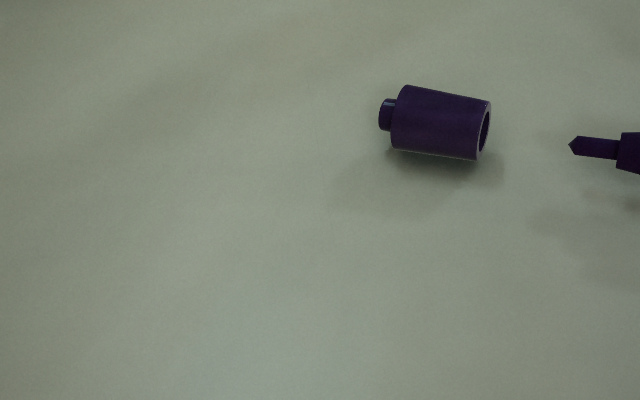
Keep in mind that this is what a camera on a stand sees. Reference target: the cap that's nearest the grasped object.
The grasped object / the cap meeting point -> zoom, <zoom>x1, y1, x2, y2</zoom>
<zoom>420, 60, 640, 280</zoom>
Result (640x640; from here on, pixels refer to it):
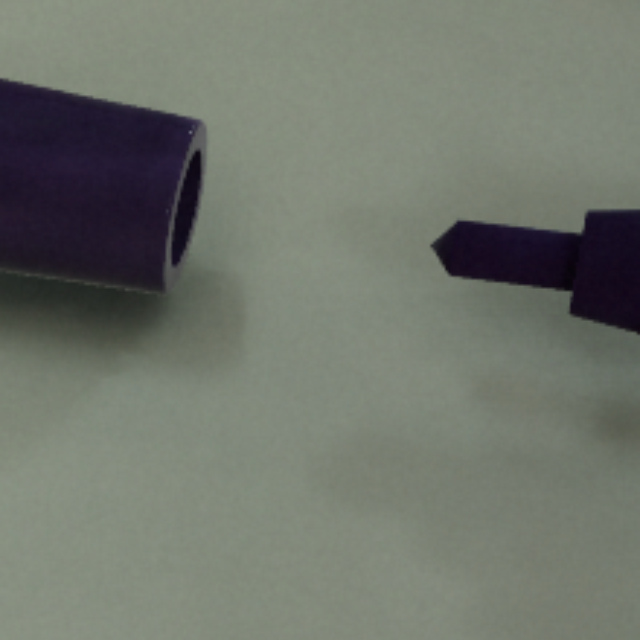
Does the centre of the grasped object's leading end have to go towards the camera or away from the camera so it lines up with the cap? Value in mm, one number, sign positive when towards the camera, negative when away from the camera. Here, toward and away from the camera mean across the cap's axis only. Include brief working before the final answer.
Leading end at (430, 245), cap at (186, 208)
Gap along the axis ≈ 21.9 mm
Pushed straight in, it lands at (182, 202)
Its miss has a component of 4.9 px towards the camera
Scale that way ≈ 1.68 px/mm
Offset = 4.9 / 1.68 = 2.9 mm
So: -2.9
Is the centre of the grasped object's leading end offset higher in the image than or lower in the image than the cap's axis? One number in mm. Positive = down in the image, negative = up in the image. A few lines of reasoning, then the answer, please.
Leading end at (430, 245), cap at (186, 208)
Gap along the axis ≈ 21.9 mm
Pushed straight in, it lands at (182, 202)
Its miss has a component of 5.9 px up in the image
Scale that way ≈ 10.87 px/mm
Offset = 5.9 / 10.87 = 0.5 mm
So: -0.5
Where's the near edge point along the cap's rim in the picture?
(177, 207)
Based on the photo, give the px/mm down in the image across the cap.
10.8
